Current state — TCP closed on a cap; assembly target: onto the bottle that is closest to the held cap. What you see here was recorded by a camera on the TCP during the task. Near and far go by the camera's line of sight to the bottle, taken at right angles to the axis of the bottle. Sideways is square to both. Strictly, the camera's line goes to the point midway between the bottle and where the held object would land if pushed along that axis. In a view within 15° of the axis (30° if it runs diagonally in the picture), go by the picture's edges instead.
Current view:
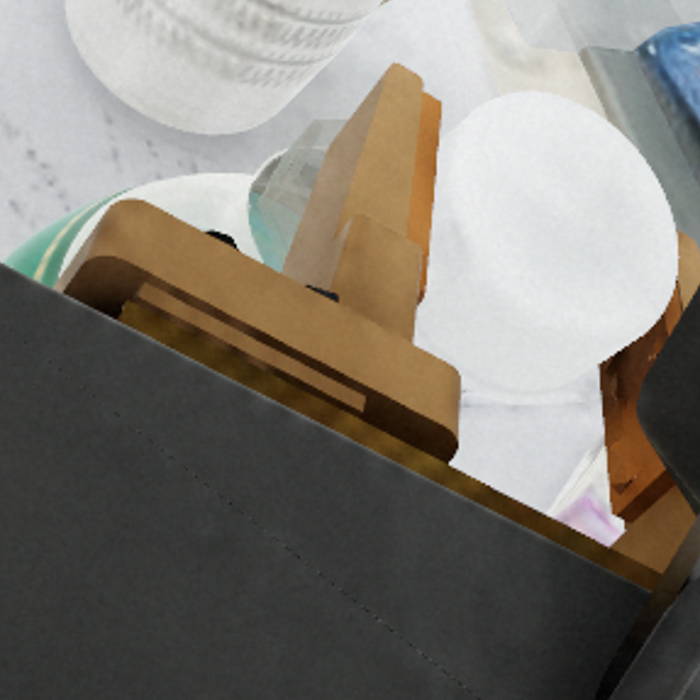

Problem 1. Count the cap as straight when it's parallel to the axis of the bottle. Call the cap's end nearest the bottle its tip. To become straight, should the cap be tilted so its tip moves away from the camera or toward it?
It should be tilted so its tip moves toward the camera.
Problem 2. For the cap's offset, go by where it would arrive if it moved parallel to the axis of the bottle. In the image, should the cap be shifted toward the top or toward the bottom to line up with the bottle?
Toward the top
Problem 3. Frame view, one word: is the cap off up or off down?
down
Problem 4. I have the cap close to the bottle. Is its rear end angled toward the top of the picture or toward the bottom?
Bottom
